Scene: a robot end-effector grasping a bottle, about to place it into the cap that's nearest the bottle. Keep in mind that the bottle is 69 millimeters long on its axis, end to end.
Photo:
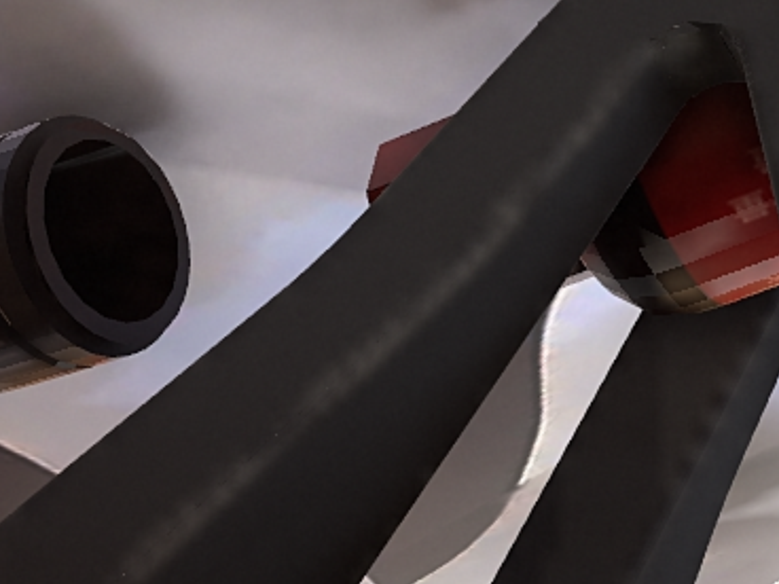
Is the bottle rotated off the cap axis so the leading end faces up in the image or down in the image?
Down
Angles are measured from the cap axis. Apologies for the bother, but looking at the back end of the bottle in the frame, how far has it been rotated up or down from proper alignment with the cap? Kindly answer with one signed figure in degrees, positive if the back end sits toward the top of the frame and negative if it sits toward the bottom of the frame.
+5°
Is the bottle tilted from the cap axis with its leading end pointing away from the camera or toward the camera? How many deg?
Away, 1°
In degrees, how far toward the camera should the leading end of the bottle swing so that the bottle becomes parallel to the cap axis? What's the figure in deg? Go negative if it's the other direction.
1
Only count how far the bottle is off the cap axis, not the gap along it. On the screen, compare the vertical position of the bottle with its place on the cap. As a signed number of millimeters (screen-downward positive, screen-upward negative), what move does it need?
-8 mm
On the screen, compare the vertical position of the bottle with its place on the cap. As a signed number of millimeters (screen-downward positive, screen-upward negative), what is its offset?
+8 mm
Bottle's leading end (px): (422, 235)
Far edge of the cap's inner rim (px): (171, 215)
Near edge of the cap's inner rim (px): (48, 245)
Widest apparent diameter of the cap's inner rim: 189 px
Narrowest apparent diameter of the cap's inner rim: 125 px
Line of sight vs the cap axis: 54°
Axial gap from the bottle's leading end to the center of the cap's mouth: 24 mm
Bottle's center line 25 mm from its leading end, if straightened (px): (734, 141)
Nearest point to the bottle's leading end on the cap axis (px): (391, 141)
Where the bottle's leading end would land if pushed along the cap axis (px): (146, 318)
